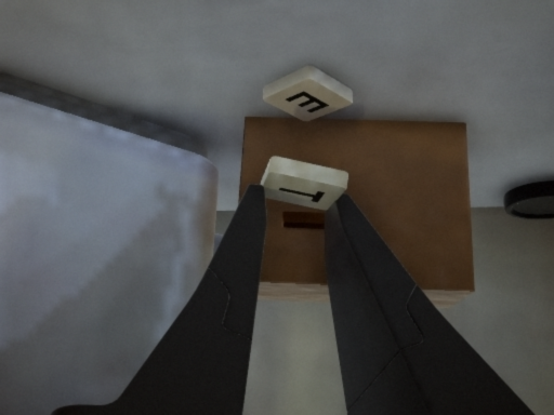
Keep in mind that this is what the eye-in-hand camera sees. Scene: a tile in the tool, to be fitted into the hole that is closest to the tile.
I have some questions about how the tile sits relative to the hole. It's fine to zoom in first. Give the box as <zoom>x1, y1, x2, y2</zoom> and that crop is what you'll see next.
<zoom>220, 110, 380, 270</zoom>
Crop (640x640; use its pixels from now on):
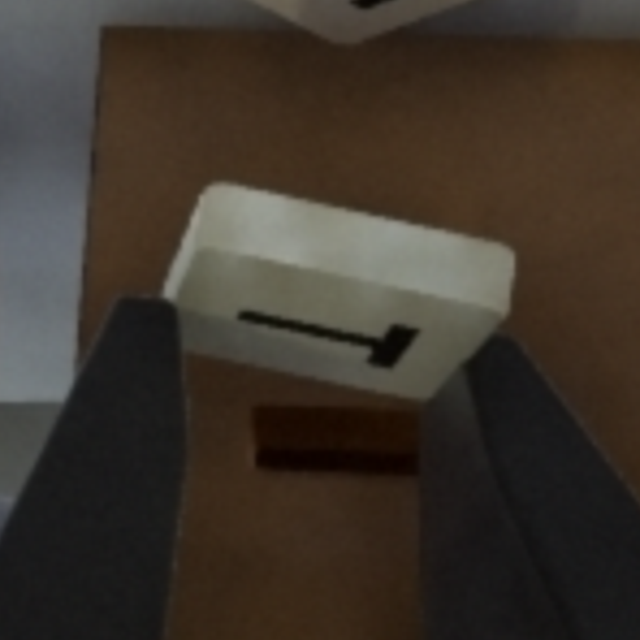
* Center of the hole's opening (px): (378, 441)
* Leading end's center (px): (298, 345)
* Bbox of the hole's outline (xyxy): [246, 403, 509, 479]
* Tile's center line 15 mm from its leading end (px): (345, 269)
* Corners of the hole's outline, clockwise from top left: (249, 403), (509, 413), (508, 479), (246, 469)
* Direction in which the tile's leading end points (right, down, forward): [-0.16, 0.29, 0.94]
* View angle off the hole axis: 17 degrees
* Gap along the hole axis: 24.8 mm
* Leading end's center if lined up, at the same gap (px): (384, 332)
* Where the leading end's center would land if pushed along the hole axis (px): (303, 452)
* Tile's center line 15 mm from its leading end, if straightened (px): (295, 263)

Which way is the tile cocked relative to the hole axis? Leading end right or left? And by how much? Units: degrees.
Left, 12 degrees

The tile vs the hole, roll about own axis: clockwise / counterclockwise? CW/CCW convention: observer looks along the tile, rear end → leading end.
Clockwise

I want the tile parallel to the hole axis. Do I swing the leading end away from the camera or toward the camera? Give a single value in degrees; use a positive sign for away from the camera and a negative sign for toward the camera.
-1

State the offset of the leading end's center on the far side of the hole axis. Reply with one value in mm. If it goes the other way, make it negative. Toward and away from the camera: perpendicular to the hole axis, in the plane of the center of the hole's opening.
-1.0

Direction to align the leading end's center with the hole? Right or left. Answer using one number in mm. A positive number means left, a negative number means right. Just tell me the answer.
-5.7

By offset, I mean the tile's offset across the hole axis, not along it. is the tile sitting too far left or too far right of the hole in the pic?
too far left

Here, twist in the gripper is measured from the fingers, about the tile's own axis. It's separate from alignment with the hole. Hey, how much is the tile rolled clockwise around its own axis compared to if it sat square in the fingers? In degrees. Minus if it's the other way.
7
